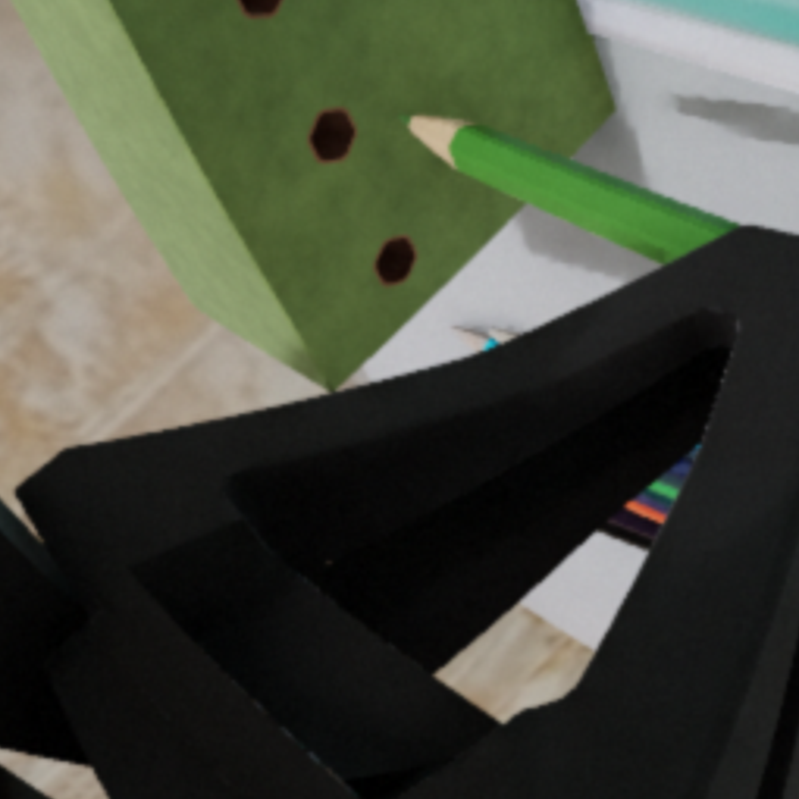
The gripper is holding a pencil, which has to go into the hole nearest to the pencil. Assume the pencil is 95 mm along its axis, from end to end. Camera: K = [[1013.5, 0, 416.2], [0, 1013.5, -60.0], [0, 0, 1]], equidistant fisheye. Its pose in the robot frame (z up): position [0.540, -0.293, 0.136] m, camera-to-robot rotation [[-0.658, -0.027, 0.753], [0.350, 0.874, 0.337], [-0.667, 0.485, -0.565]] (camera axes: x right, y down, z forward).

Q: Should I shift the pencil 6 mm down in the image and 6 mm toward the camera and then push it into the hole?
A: No. Swing the pencil's rear end 6° up in the image and 7° away from the camera, pivoting on its leading end. Then make that move, and push it straight in.
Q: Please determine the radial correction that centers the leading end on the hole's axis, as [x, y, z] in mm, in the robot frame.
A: [0.0, -0.5, 8.8]
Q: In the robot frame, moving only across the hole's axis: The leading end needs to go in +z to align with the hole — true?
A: Yes
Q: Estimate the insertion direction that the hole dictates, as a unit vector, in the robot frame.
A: [1.00, 0.00, 0.00]
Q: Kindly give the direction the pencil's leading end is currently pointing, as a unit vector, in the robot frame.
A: [0.99, 0.01, -0.16]
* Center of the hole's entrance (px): (332, 135)
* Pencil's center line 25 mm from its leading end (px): (489, 155)
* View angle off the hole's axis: 38°
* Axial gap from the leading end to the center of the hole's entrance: 8 mm
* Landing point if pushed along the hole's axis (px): (369, 108)
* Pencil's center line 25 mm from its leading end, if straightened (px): (507, 141)
